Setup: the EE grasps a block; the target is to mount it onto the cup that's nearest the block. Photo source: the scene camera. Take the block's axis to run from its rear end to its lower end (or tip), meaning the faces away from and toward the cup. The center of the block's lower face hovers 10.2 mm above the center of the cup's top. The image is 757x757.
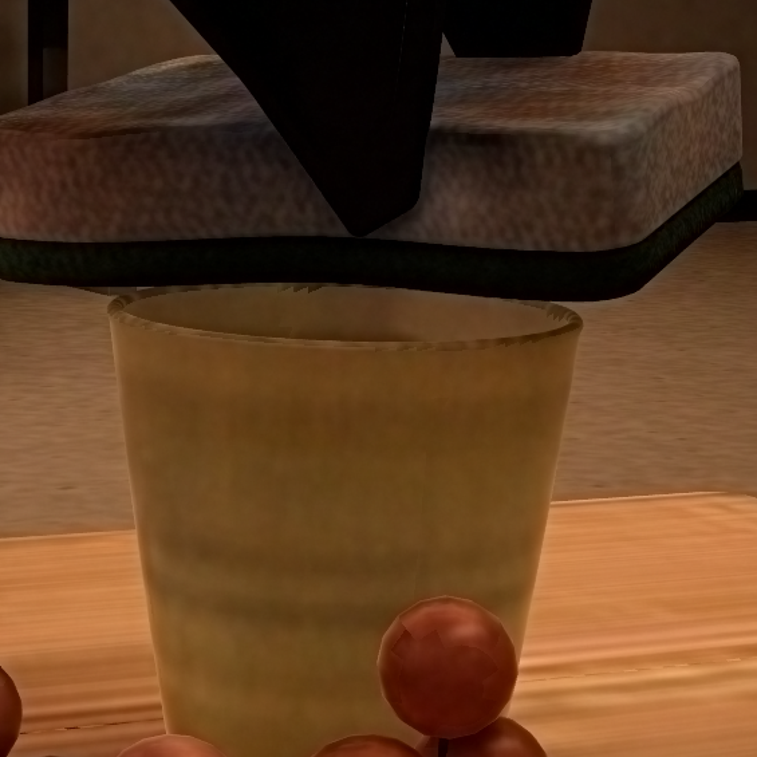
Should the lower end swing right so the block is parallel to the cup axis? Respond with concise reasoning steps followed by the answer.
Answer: Lower end at (367, 239)
10 mm back along its center line: (362, 180)
If it were straight, that would be at (369, 178)
The difference has a component of 7.2 px left
At about 6.07 px/mm, that's 7.2 / 6.07 = 1.2 mm
Its rear end leans asin(1.2 / 10) = 7° that way, so its lower end points right
So: no
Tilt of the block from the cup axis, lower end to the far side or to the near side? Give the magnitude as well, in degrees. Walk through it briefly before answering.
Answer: If it were straight, the block would be seen about 84° from end-on
It's seen about 77° from end-on
Its rear end leans 84 - 77 = 7° to the near side, so its lower end points to the far side
So: far side, 7°
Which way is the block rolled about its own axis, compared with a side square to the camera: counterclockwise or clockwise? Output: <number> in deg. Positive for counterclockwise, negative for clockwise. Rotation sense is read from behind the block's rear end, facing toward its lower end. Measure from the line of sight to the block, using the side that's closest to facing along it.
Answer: -27
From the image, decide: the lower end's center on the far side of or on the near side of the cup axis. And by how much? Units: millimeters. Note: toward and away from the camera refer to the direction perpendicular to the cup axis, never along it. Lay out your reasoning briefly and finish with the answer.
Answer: Lower end at (367, 239), cup at (346, 307)
Gap along the axis ≈ 10.2 mm
Pushed straight on, it lands at (365, 300)
Its miss has a component of 7.8 px to the far side
Scale that way ≈ 0.8 px/mm
Offset = 7.8 / 0.8 = 9.8 mm
So: far side, 9.8 mm
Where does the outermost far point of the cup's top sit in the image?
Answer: (347, 278)
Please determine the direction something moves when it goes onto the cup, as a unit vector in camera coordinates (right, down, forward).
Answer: [-0.04, 0.98, 0.18]
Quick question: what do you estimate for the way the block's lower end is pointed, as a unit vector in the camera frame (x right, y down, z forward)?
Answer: [0.08, 0.95, 0.31]
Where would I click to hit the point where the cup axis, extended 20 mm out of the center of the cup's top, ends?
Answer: (349, 183)
